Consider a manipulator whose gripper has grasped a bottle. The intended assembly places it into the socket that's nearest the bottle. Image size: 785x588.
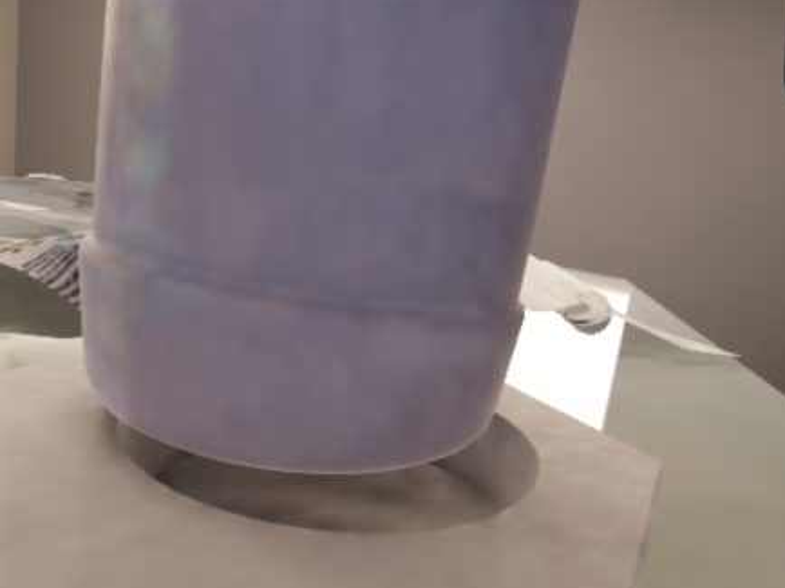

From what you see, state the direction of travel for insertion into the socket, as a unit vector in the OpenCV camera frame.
[-0.18, 0.96, 0.22]

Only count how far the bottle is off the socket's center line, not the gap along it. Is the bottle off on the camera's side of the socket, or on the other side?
the other side

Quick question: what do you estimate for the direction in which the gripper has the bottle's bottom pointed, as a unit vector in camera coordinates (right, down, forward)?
[-0.19, 0.96, 0.22]

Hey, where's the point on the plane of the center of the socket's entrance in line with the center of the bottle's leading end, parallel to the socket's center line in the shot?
(302, 413)

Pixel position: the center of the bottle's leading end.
(304, 397)

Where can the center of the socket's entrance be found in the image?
(344, 423)

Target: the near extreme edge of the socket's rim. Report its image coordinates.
(338, 531)

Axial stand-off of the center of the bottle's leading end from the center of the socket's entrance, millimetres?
3.3 mm
